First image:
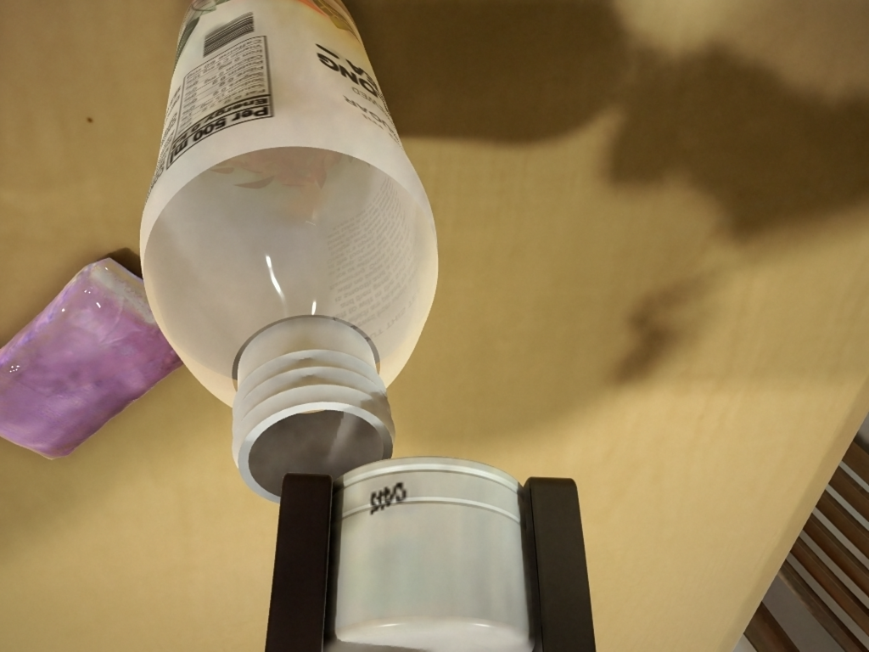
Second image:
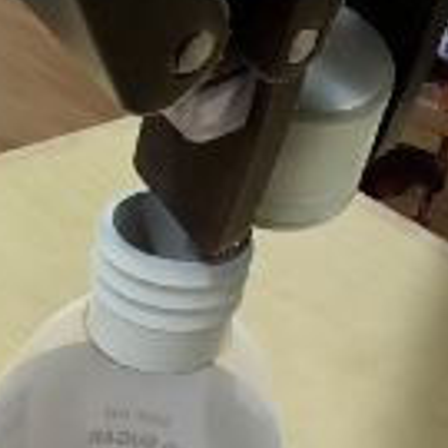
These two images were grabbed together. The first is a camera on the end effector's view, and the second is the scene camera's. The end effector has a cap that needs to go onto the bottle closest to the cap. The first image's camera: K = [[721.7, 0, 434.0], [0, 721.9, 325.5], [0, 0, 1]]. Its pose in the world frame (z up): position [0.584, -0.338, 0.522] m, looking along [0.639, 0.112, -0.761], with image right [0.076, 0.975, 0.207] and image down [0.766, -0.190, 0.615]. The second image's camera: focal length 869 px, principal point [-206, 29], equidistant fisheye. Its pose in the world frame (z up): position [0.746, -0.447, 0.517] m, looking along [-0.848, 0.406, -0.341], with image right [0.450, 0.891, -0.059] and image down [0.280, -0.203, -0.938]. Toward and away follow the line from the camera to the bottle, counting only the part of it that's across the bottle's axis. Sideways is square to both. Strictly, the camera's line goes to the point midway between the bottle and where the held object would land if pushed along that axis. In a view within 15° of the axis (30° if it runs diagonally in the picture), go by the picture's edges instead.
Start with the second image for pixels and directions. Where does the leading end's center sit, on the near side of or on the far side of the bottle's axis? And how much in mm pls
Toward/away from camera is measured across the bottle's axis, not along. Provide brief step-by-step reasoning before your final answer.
The second image: leading end at [268, 156], bottle at [177, 222]
The first image: leading end at [425, 500], bottle at [317, 457]
Let g be the gap along the axis, d the offset away from the second image's camera, and s the offset to the right in the second image
s ≈ 13.0 mm
In the second image it looks 12.8 mm out along the axis: 0.85 g + 0.52 d - 0.03 s = 12.8
In the first image it looks 9.2 mm out along the axis: 0.75 g - 0.41 d + 0.52 s = 9.2
Solving: g = 9.0 mm, d = 10.6 mm
So: far side, 10.6 mm
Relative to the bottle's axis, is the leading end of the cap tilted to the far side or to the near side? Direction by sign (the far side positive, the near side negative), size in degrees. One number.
17
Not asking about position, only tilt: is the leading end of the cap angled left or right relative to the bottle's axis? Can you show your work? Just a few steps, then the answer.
Leading end at [268, 156]
10 mm back along its center line: [282, 112]
If it were straight, that would be at [278, 101]
The difference has a component of 4.5 px right
At about 6.04 px/mm, that's 4.5 / 6.04 = 0.7 mm
Its back end leans asin(0.7 / 10) = 4° that way, so its leading end points left
So: left
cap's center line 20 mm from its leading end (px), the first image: [426, 631]
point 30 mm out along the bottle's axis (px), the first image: [336, 630]
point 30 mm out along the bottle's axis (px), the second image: [202, 48]
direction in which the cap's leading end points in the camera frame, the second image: [0.14, 0.79, 0.60]
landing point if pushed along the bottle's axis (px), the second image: [259, 204]
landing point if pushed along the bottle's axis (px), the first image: [415, 458]
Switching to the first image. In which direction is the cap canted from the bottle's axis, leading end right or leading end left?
right
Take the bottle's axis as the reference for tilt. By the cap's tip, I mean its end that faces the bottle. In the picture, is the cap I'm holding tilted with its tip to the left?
No
